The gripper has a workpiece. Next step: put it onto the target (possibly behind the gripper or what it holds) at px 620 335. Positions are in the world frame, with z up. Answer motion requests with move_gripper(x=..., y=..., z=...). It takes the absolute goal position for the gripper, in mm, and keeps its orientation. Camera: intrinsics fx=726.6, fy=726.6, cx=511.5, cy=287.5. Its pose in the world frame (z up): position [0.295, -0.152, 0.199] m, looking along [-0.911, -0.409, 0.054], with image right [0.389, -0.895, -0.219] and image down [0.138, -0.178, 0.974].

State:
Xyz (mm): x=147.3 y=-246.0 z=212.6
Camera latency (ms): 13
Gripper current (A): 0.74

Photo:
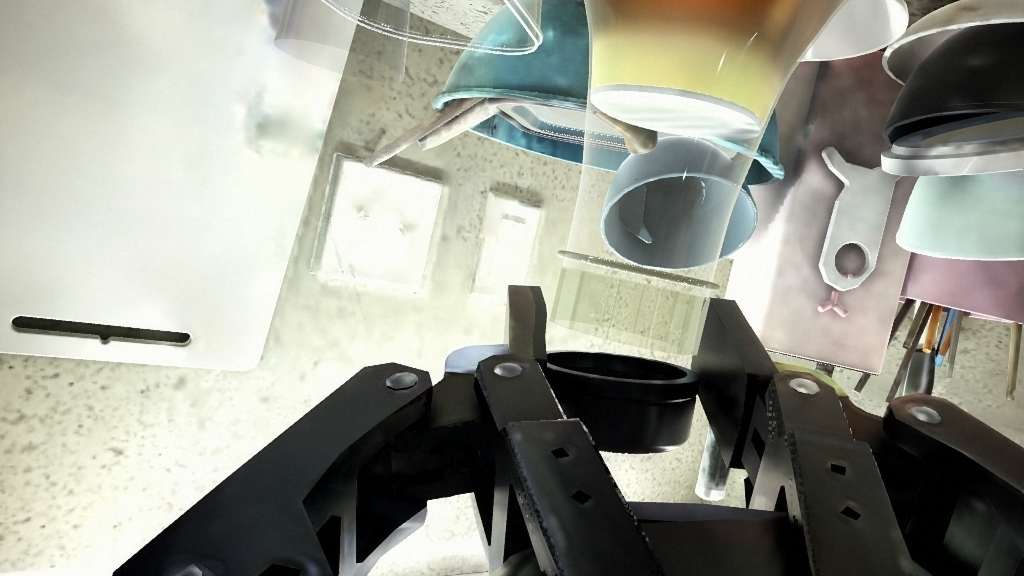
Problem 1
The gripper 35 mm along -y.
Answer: move_gripper(x=147.3, y=-281.0, z=212.6)

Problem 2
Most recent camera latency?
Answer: 13 ms
